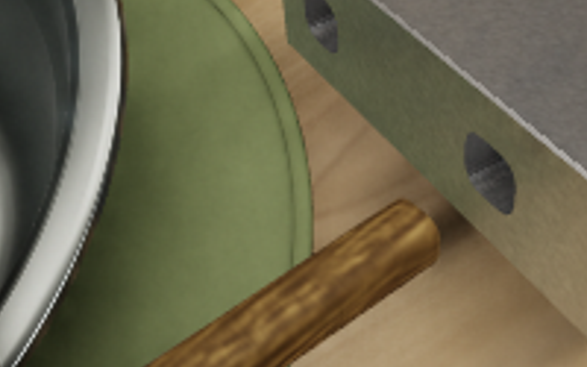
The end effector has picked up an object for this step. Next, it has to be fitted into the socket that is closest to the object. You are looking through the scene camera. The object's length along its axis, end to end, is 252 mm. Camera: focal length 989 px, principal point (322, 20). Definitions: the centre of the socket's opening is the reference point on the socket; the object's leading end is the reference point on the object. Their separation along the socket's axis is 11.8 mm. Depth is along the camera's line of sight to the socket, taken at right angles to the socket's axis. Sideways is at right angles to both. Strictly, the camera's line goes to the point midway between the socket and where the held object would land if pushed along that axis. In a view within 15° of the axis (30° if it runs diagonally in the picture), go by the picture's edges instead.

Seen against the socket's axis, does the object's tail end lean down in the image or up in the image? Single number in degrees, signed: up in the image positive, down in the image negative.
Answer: -5

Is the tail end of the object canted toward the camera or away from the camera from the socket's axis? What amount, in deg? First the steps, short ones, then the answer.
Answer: If it were straight, the object would be seen about 67° from end-on
It's seen about 62° from end-on
Its tail end leans 67 - 62 = 5° toward the camera, so its leading end points away from the camera
=> toward, 5°

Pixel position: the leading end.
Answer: (420, 227)

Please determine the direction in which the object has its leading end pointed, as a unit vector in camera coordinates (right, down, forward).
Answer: [0.78, -0.40, 0.49]

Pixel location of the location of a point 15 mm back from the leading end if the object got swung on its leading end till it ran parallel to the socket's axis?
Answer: (306, 289)

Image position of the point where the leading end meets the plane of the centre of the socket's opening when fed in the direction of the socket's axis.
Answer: (501, 183)
